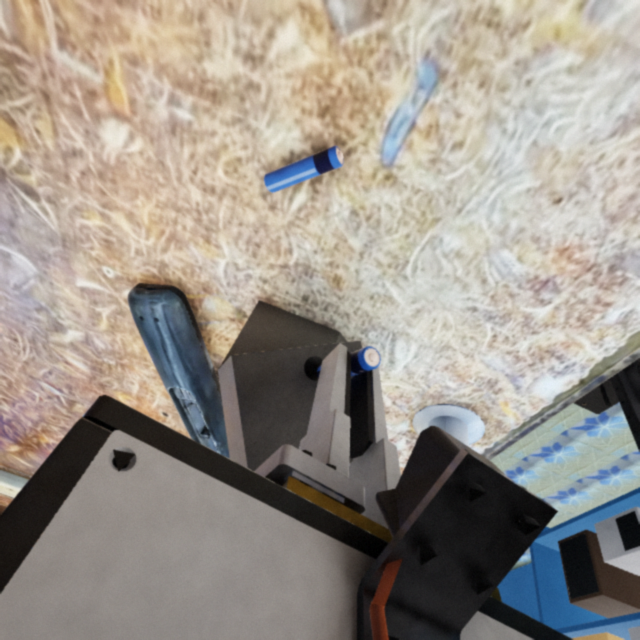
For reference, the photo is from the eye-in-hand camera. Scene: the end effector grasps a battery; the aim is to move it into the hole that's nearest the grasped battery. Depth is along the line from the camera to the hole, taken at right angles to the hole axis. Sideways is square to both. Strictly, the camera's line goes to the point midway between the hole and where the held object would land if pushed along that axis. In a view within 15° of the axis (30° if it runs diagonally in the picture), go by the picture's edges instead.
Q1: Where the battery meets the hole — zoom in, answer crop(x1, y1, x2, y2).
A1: crop(290, 330, 390, 430)
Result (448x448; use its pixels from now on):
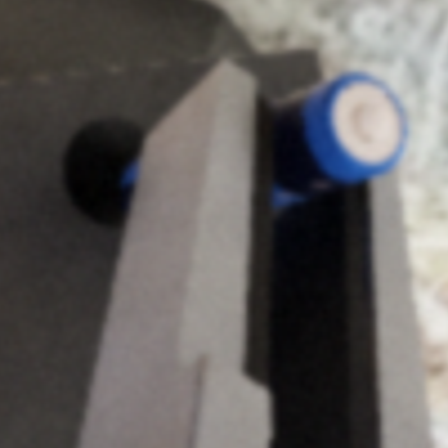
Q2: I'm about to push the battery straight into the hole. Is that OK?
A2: No. Swing the battery's rear end 3° up in the image and 4° closer to the camera, pivoting on its leading end. Move the battery 4.8 mm up in the image and 1.2 mm closer to the camera. Then slide it straight in.
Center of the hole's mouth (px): (115, 172)
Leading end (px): (155, 198)
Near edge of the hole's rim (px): (68, 194)
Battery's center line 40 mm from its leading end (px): (357, 126)
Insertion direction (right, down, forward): [-0.40, 0.31, 0.87]
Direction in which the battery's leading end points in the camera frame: [-0.48, 0.29, 0.83]
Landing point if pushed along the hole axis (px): (141, 205)
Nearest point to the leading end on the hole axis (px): (129, 165)
